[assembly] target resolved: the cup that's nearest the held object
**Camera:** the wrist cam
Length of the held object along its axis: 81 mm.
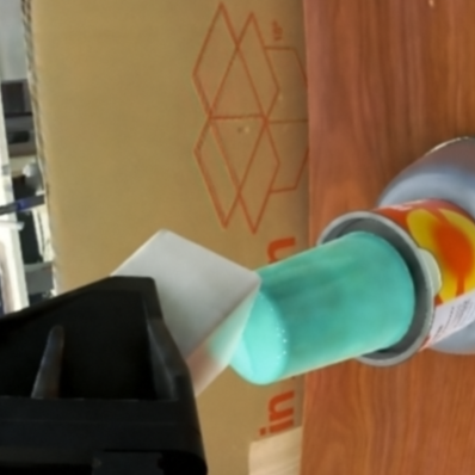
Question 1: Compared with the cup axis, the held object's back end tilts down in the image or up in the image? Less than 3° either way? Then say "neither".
Down

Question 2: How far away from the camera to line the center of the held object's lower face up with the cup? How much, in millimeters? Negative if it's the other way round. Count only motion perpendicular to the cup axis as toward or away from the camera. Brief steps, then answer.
Leading end at (197, 296), cup at (246, 332)
Gap along the axis ≈ 21.5 mm
Pushed straight on, it lands at (249, 282)
Its miss has a component of 16.6 px toward the camera
Scale that way ≈ 1.85 px/mm
Offset = 16.6 / 1.85 = 9.0 mm
Answer: 9.0

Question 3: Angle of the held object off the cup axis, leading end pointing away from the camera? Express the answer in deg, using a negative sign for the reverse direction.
20

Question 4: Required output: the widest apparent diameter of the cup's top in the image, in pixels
110

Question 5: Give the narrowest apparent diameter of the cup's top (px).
67

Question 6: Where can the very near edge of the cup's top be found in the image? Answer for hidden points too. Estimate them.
(282, 323)

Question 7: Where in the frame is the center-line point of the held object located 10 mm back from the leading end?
(182, 311)

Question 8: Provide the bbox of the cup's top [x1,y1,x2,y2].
[212, 277, 285, 385]

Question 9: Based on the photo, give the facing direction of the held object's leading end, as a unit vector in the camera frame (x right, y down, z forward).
[0.52, -0.44, 0.73]
